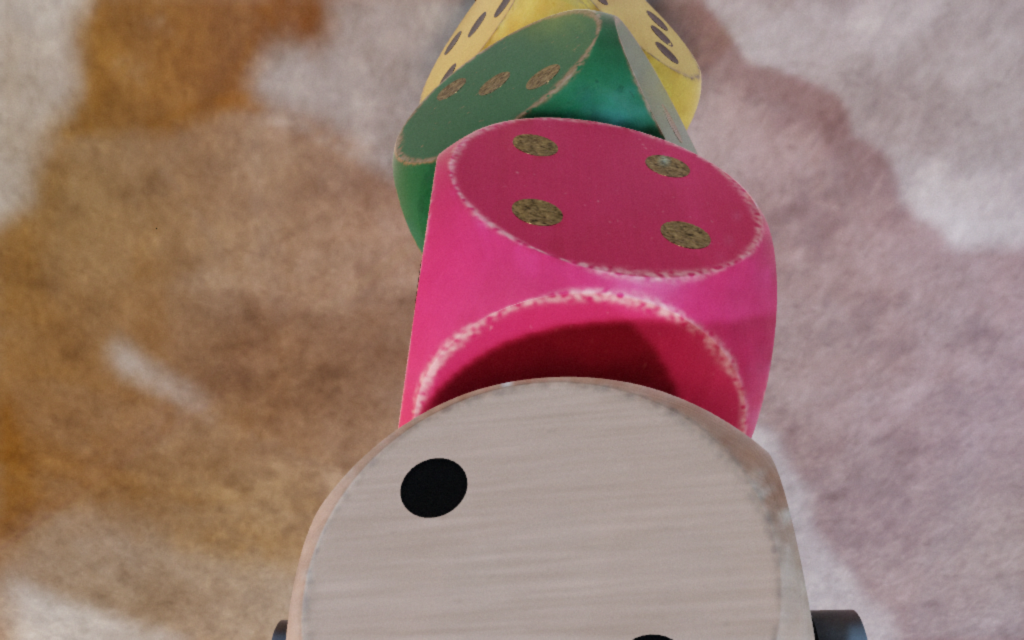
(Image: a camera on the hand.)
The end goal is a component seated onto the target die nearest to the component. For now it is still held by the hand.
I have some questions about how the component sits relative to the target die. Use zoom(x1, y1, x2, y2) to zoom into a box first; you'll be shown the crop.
zoom(220, 40, 820, 640)
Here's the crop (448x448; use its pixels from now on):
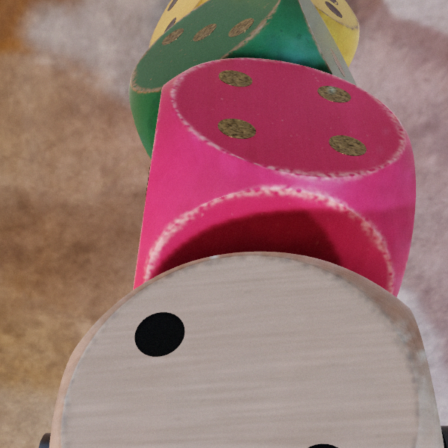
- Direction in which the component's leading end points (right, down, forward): [0.01, -0.75, 0.66]
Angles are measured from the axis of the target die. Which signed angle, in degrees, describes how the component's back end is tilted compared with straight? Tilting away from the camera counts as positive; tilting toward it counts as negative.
+13°
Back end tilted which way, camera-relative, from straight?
Away from the camera.
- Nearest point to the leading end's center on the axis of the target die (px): (269, 332)
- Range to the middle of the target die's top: 13.9 cm
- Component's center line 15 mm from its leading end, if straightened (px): (257, 400)
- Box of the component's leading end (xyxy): [115, 244, 397, 398]
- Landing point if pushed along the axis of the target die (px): (254, 291)
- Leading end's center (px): (255, 332)
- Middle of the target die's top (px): (267, 292)
